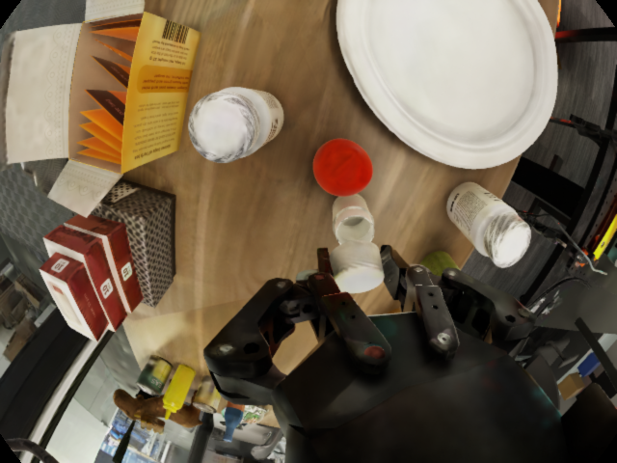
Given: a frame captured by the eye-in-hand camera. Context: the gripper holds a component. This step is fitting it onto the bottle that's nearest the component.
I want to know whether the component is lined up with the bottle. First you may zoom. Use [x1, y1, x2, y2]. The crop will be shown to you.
[300, 160, 430, 290]
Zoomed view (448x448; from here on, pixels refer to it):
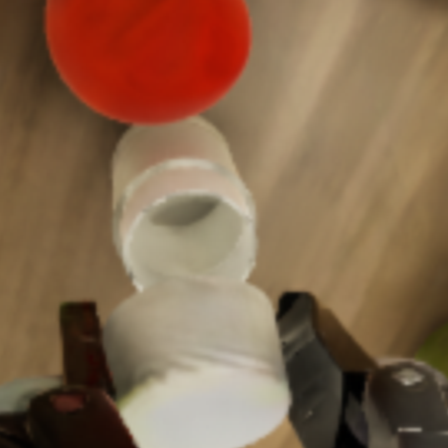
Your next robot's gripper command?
Tilt the component's back end 22° towards the camera, pivoting on its leading end. Move the component 0.0032 m right. Then guide it straight on.
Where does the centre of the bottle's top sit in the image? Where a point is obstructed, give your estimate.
x=190, y=252
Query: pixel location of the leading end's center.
x=188, y=328
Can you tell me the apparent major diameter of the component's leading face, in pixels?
173
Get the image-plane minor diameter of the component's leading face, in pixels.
97
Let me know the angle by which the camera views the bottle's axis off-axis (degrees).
29
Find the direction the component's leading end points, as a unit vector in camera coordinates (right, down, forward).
[-0.03, -0.76, 0.64]
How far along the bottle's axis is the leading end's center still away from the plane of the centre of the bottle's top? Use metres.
0.0288 m
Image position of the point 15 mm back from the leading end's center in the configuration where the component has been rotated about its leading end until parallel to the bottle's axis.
x=195, y=376
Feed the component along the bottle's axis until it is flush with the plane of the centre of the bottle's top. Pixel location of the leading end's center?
x=176, y=255
